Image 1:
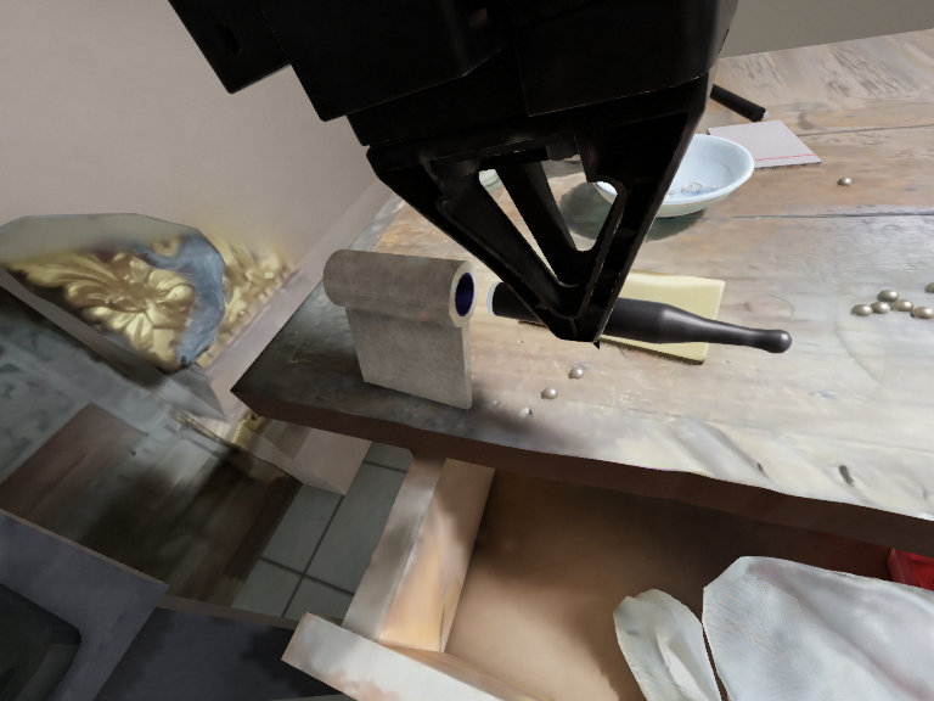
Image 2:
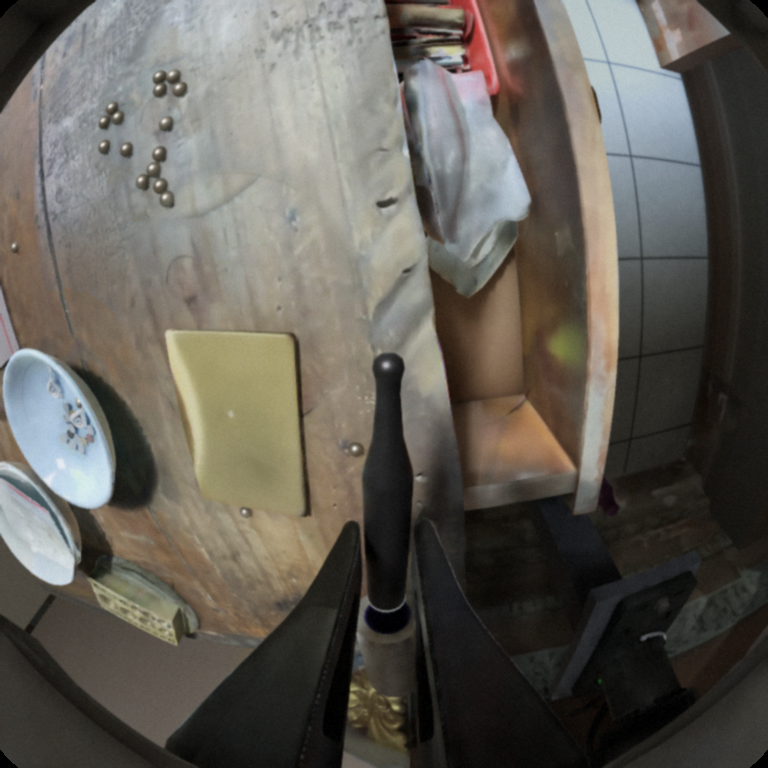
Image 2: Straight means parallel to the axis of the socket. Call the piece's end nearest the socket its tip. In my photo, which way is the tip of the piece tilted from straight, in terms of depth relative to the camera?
Away from the camera

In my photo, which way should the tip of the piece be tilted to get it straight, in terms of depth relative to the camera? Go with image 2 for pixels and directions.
Toward the camera

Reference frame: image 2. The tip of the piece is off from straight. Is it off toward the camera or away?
away

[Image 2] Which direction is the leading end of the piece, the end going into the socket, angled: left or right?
left

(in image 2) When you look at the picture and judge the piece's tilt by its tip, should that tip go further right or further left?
The tip should go further right.

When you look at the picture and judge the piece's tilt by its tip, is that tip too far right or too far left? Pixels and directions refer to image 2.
The tip is too far left.
